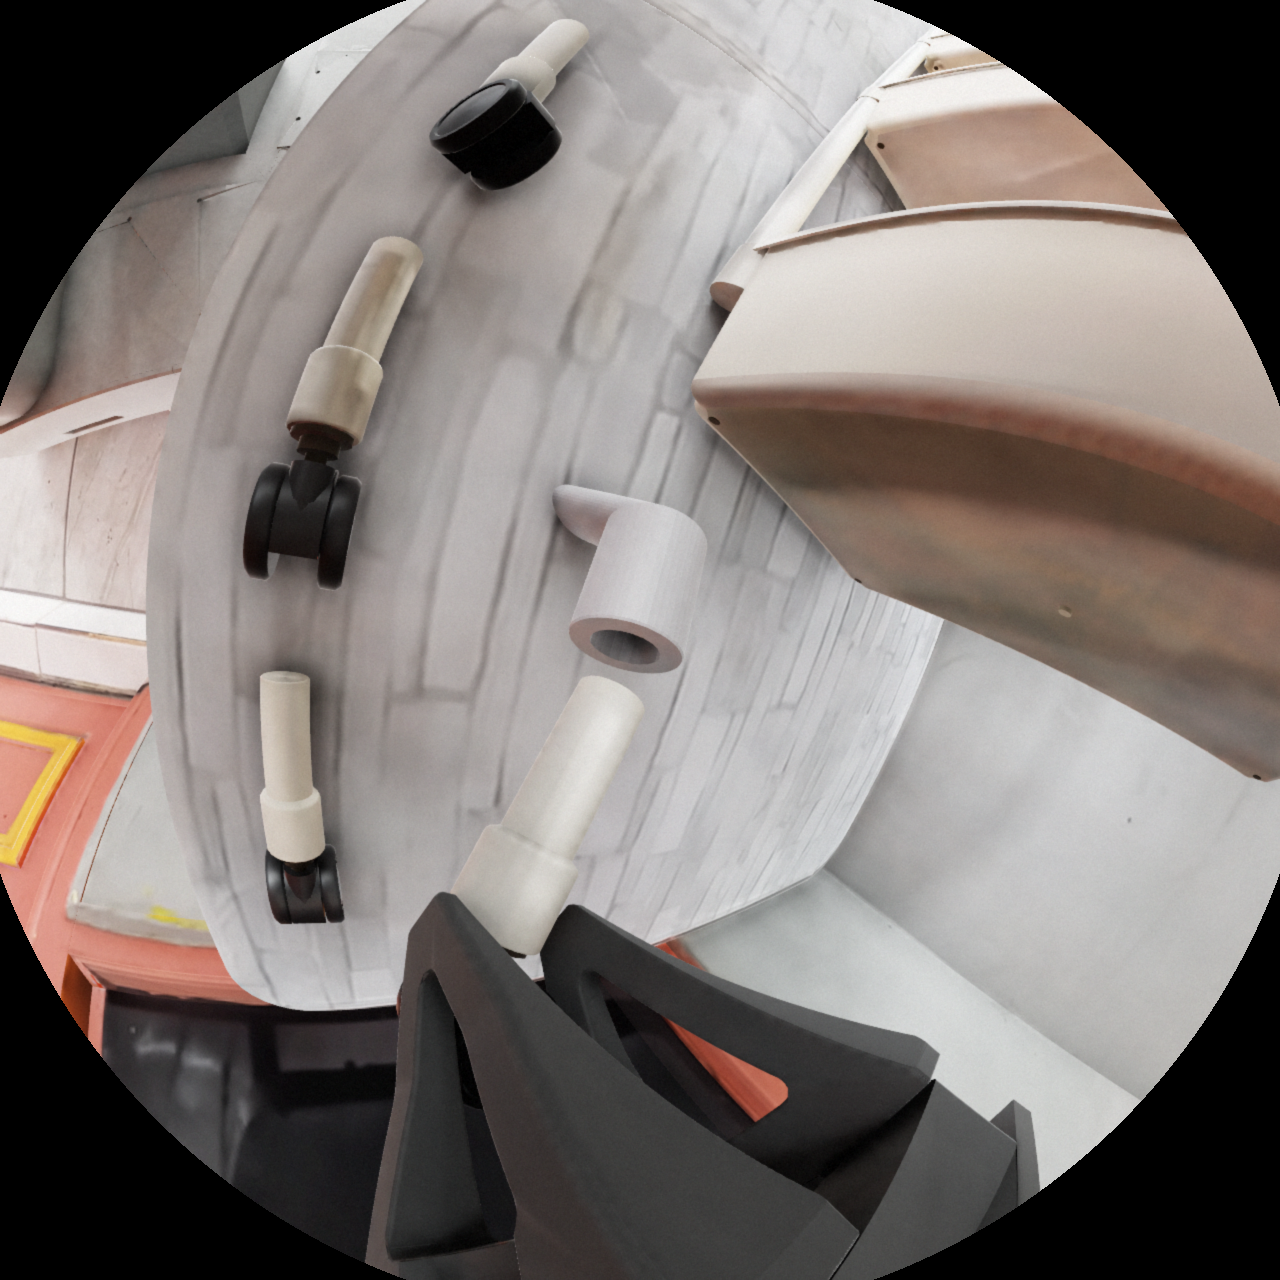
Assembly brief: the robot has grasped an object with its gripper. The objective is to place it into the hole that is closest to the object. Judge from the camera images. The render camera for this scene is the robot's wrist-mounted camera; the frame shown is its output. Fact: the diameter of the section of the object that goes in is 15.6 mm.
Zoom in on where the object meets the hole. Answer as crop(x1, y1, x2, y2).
crop(400, 580, 780, 960)
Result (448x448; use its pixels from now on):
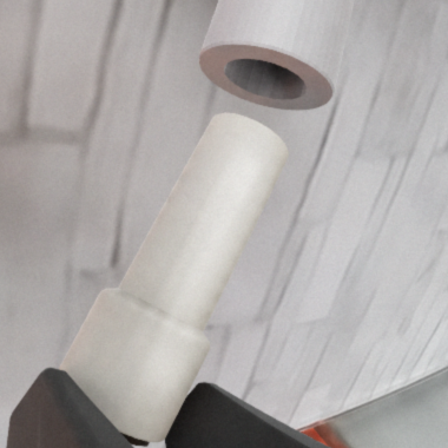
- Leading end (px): (250, 136)
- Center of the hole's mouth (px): (265, 80)
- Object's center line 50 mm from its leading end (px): (121, 384)
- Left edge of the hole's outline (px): (223, 68)
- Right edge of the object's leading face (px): (289, 154)
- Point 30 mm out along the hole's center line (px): (222, 230)
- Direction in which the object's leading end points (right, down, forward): [0.40, -0.77, 0.50]
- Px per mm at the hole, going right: 5.2
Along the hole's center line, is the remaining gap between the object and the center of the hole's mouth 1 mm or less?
No
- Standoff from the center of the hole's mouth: 12 mm
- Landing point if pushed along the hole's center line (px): (266, 80)
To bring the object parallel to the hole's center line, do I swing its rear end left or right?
Right
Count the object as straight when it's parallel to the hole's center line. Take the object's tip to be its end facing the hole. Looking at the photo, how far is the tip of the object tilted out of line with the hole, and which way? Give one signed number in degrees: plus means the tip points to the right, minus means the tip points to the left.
10.9°
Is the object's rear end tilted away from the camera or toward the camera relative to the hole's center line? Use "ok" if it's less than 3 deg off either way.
Toward
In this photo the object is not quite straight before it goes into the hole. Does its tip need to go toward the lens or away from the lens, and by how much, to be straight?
Toward the lens, 5.0°
